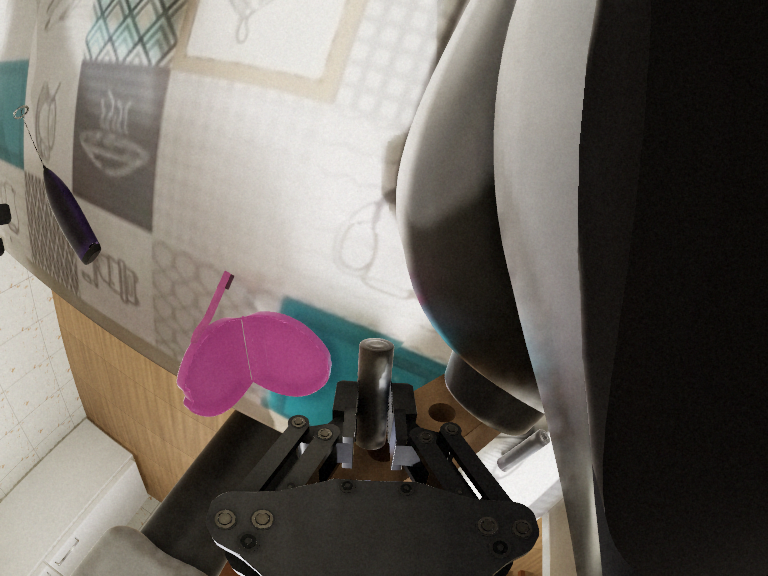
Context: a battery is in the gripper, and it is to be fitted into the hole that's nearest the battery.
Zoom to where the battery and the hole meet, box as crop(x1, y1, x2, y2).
crop(300, 330, 450, 480)
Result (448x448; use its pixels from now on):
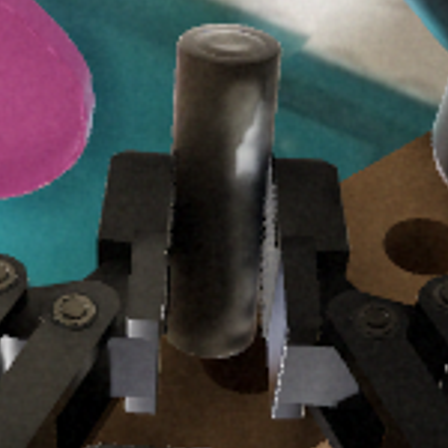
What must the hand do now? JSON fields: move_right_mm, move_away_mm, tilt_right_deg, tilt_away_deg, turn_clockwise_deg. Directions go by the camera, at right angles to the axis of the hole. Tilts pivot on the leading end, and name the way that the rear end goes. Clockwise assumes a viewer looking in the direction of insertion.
{"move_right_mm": 6.1, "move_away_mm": 2.3, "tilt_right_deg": -1, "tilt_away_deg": -11, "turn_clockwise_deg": 0}
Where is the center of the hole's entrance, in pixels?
(248,357)
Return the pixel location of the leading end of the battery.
(208,338)
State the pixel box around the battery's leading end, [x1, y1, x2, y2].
[164, 312, 252, 365]
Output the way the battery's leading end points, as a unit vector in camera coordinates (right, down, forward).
[-0.07, 0.97, 0.24]
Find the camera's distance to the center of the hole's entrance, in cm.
17.5 cm
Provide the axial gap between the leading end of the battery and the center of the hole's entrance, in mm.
6.6 mm
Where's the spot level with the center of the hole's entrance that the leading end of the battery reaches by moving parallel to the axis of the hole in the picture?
(207,365)
